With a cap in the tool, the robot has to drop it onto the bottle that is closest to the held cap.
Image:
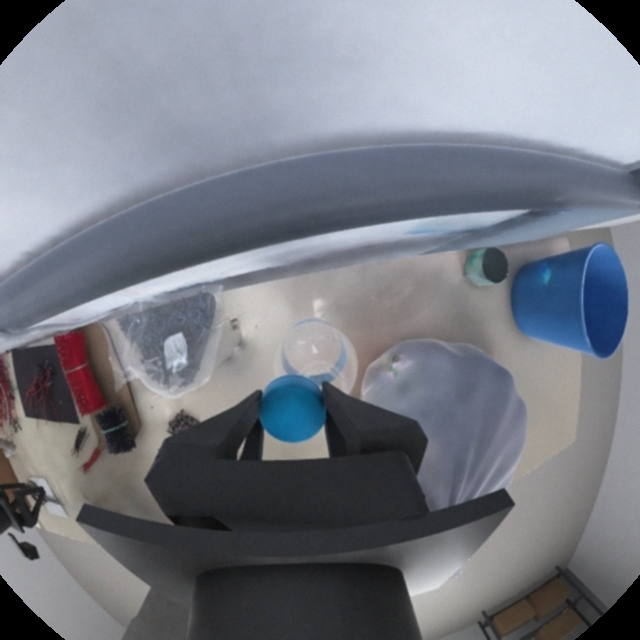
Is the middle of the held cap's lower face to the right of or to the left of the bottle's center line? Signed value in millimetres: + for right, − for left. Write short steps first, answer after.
Leading end at [292, 403], bottle at [321, 394]
Gap along the axis ≈ 3.7 mm
Pushed straight on, it lands at [293, 401]
Its miss has a component of 28.6 px left
Scale that way ≈ 1.89 px/mm
Offset = 28.6 / 1.89 = 15.1 mm
So: -15.1
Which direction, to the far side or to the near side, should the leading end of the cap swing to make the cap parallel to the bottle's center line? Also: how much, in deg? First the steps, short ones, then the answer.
If it were straight, the cap would be seen about 20° from end-on
It's seen about 26° from end-on
Its tail end leans 26 - 20 = 6° to the far side, so its leading end points to the near side
So: far side, 6°
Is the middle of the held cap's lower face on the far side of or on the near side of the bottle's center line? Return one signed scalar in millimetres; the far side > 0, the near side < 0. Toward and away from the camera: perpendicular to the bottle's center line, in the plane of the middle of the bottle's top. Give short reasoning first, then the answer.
Leading end at [292, 403], bottle at [321, 394]
Gap along the axis ≈ 3.7 mm
Pushed straight on, it lands at [293, 401]
Its miss has a component of 5.8 px to the far side
Scale that way ≈ 1.77 px/mm
Offset = 5.8 / 1.77 = 3.3 mm
So: 3.3
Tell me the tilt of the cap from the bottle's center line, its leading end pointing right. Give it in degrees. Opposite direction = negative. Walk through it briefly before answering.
Leading end at [292, 403]
10 mm back along its center line: [292, 412]
If it were straight, that would be at [292, 410]
The difference has a component of 0.1 px right
At about 2.06 px/mm, that's 0.1 / 2.06 = 0.0 mm
Its tail end leans asin(0.0 / 10) = 0° that way
So: 0
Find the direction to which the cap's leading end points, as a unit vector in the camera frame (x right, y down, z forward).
[-0.06, -0.16, 0.99]
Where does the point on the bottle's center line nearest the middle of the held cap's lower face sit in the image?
[321, 396]
